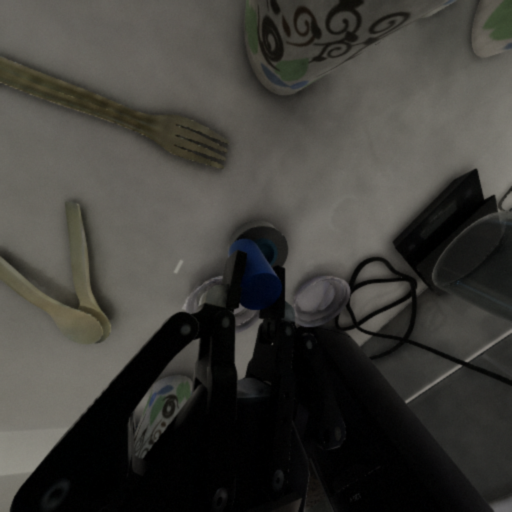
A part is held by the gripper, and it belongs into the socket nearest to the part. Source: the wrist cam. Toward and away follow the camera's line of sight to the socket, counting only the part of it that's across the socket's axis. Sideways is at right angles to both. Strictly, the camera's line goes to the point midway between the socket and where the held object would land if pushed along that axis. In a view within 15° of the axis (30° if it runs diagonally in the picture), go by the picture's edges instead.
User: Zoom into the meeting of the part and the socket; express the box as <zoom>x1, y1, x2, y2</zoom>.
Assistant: <zoom>180, 220, 280, 320</zoom>
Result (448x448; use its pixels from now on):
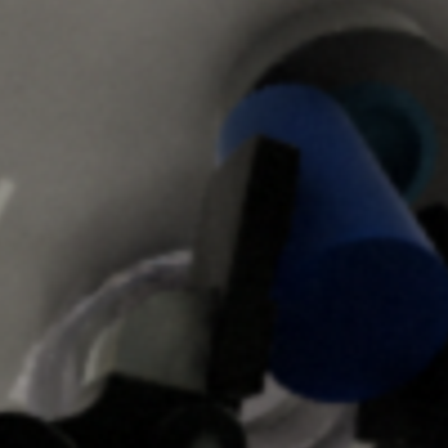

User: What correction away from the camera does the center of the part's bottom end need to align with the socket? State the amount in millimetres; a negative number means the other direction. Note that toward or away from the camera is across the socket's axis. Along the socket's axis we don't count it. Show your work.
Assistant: Leading end at (285, 148), socket at (359, 160)
Gap along the axis ≈ 4.4 mm
Pushed straight in, it lands at (282, 139)
Its miss has a component of 52.3 px toward the camera
Scale that way ≈ 3.88 px/mm
Offset = 52.3 / 3.88 = 13.5 mm
=> 13.5

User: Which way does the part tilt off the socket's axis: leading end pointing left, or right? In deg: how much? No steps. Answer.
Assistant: left, 1°

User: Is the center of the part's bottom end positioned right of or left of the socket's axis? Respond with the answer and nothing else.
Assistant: left
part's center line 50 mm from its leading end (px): (343, 284)
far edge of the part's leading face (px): (312, 200)
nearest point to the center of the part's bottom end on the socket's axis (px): (364, 169)
